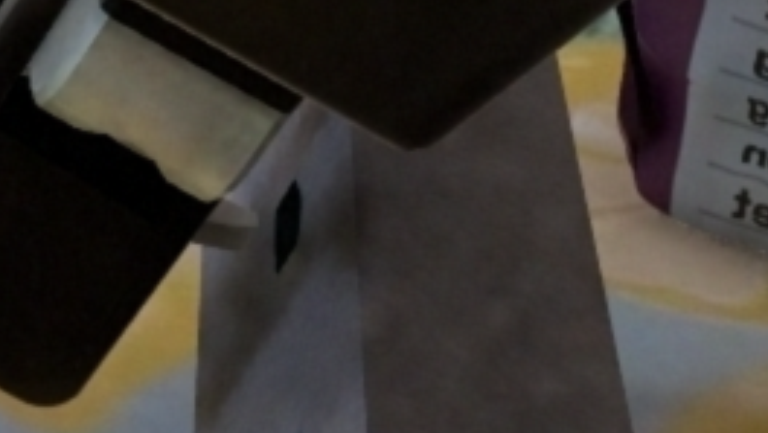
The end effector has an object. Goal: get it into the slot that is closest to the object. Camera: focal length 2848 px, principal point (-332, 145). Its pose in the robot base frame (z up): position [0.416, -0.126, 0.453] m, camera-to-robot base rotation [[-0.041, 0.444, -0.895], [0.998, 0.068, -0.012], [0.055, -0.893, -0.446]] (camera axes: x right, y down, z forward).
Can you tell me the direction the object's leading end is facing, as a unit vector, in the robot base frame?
[0.15, 0.96, -0.25]

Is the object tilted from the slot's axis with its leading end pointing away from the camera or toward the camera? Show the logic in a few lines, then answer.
Leading end at (252, 233)
10 mm back along its center line: (137, 190)
If it were straight, that would be at (142, 183)
The difference has a component of 1.2 px away from the camera
At about 2.23 px/mm, that's 1.2 / 2.23 = 0.5 mm
Its rear end leans asin(0.5 / 10) = 3° that way, so its leading end points toward the camera
=> Toward

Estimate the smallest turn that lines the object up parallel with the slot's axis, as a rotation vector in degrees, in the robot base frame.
[-5, 1, 1]

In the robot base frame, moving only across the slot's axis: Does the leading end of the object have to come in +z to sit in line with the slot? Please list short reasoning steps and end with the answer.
Move down in the image ≈ -2.0 mm, along [0.36, -0.36, -0.86]
Move away from the camera ≈ -1.6 mm, along [-0.92, -0.02, -0.38]
z: -2.0 × -0.86 + -1.6 × -0.38 = 2.3 mm
=> Yes

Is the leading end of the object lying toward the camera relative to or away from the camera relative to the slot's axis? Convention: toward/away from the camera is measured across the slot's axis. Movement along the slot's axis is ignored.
Away

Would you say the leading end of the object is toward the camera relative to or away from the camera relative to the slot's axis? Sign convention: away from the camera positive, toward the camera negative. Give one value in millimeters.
+1.6

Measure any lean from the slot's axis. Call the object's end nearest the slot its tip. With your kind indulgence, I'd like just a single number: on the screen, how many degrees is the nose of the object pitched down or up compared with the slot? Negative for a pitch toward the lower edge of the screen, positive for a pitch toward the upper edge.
+4°

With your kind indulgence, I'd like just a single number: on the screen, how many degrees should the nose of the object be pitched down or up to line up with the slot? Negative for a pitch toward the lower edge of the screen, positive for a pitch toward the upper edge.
-4°

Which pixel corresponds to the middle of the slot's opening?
(287, 223)

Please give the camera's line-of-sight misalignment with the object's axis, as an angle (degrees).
80°

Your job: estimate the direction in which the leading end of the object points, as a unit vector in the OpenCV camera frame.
[0.94, 0.35, -0.03]

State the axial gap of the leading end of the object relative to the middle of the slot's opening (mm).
1.9 mm

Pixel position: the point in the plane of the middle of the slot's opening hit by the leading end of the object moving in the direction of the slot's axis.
(273, 243)

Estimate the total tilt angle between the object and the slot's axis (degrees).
5°
